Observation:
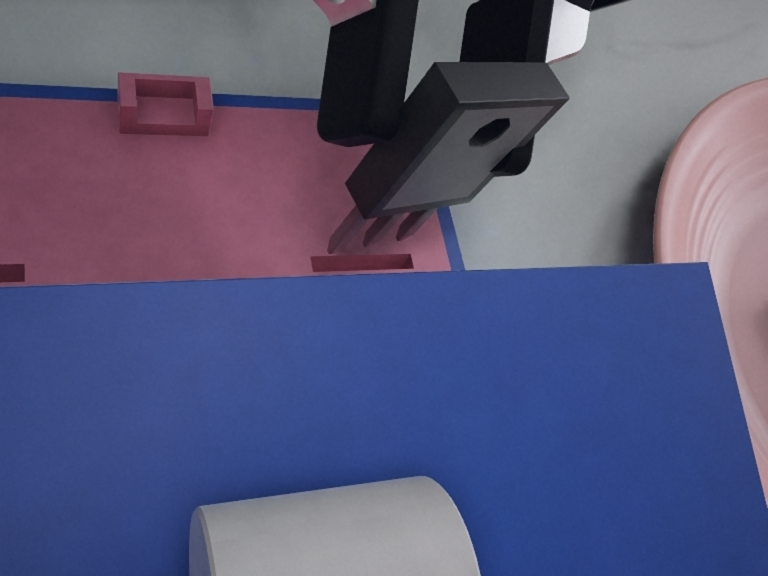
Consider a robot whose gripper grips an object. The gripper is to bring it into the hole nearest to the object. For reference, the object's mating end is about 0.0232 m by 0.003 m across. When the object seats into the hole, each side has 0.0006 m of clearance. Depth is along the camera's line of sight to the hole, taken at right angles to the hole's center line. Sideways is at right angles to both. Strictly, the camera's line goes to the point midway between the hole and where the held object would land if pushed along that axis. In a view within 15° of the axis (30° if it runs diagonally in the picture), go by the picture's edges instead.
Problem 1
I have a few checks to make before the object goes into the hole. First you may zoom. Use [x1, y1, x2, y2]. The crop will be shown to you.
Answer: [200, 0, 540, 340]
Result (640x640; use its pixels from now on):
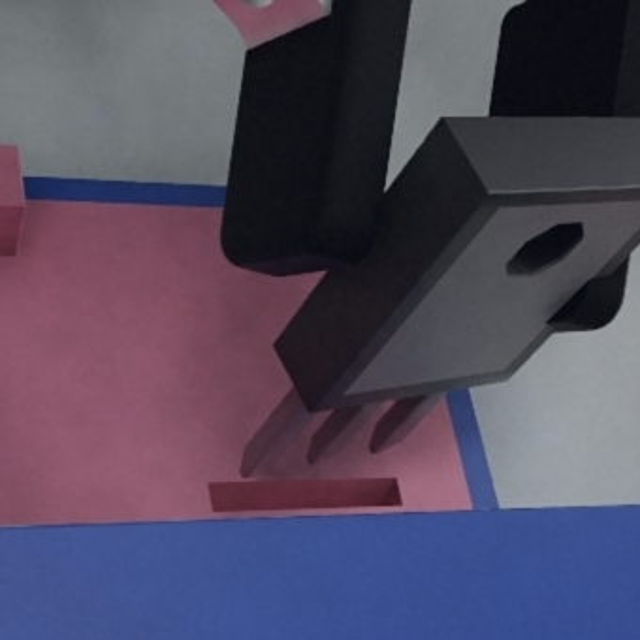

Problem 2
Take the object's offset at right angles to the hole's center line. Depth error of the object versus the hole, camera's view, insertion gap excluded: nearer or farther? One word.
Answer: farther

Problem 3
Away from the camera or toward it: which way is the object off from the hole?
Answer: away

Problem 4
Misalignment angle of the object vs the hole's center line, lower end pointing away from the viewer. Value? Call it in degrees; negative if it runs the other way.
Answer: -11.0

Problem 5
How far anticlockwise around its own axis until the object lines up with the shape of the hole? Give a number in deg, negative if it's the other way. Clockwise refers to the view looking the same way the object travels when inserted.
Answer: -16.1

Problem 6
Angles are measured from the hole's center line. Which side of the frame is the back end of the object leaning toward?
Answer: Right

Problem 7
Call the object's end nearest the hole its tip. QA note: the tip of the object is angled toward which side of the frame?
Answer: Left

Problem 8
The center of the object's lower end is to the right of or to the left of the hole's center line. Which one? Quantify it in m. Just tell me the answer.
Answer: Left, 0.0017 m

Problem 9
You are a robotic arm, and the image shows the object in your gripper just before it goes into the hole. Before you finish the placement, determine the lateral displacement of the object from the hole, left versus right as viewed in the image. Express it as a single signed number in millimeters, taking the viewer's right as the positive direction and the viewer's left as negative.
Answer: -1.7 mm

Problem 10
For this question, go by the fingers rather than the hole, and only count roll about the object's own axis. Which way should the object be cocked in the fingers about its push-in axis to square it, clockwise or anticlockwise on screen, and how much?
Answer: clockwise, 18.0°

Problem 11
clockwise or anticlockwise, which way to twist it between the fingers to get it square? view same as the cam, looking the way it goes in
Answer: clockwise

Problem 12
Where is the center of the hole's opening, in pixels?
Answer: [307, 494]

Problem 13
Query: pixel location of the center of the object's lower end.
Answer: [311, 462]

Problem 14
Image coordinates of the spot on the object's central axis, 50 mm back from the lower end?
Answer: [552, 180]

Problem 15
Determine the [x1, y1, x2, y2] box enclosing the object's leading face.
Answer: [235, 443, 381, 482]

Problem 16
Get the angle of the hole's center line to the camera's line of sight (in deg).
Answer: 32.6°

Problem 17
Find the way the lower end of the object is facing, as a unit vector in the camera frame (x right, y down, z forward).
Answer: [-0.48, 0.50, 0.72]

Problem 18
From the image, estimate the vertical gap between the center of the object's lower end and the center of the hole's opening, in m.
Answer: 0.0054 m

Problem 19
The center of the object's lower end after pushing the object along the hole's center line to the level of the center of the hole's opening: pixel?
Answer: [298, 483]
